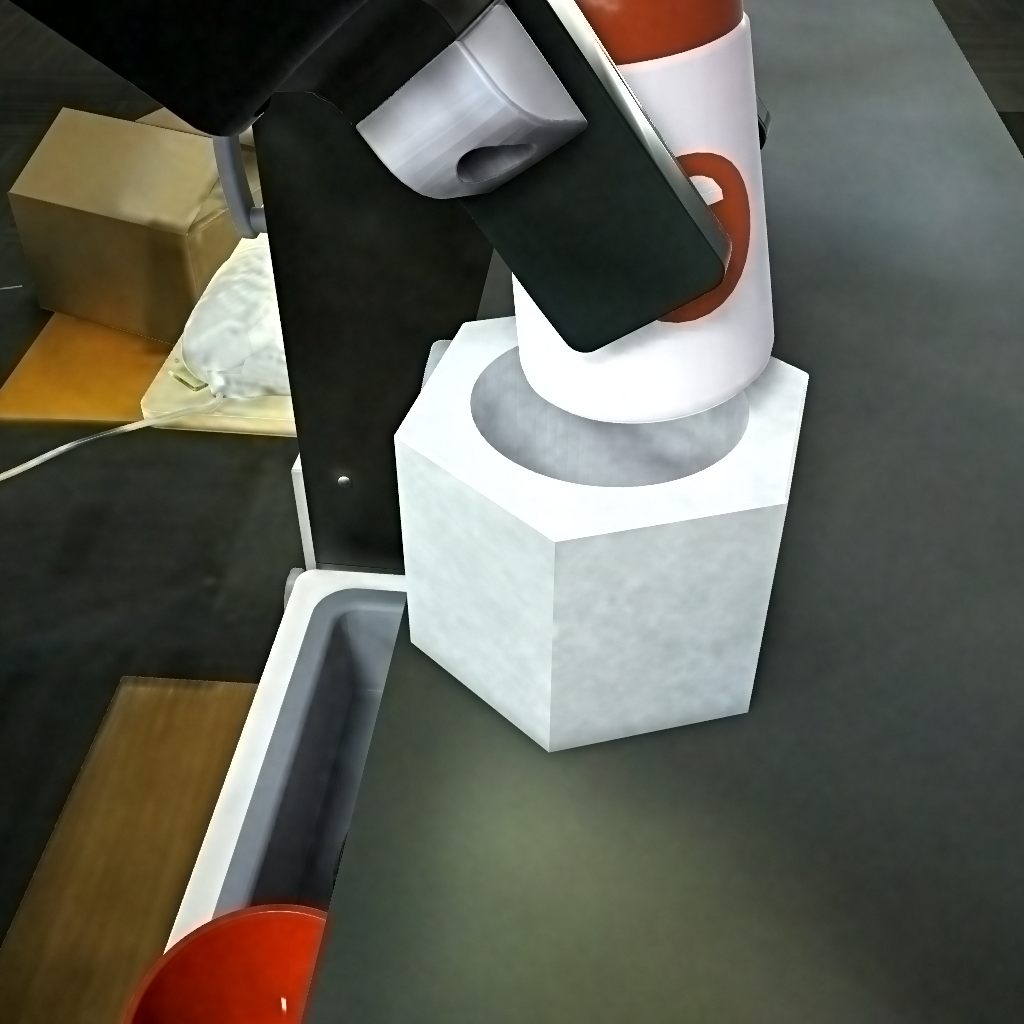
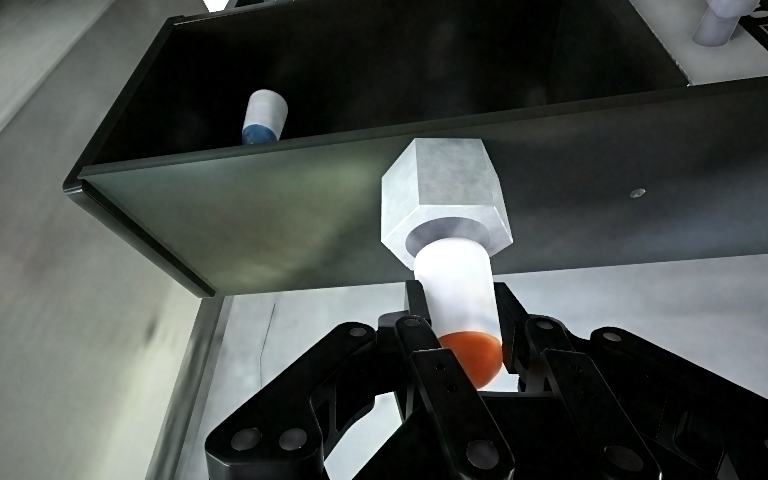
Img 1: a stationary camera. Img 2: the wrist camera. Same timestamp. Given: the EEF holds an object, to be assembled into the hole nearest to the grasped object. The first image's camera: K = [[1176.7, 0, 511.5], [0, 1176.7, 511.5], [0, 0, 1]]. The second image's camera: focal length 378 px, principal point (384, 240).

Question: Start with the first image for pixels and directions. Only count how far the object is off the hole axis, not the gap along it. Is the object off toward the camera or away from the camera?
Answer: away from the camera

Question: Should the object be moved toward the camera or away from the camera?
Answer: toward the camera

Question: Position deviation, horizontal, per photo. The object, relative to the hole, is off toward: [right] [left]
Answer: Right

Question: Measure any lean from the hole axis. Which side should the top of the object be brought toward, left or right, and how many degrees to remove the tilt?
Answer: Right, 8°
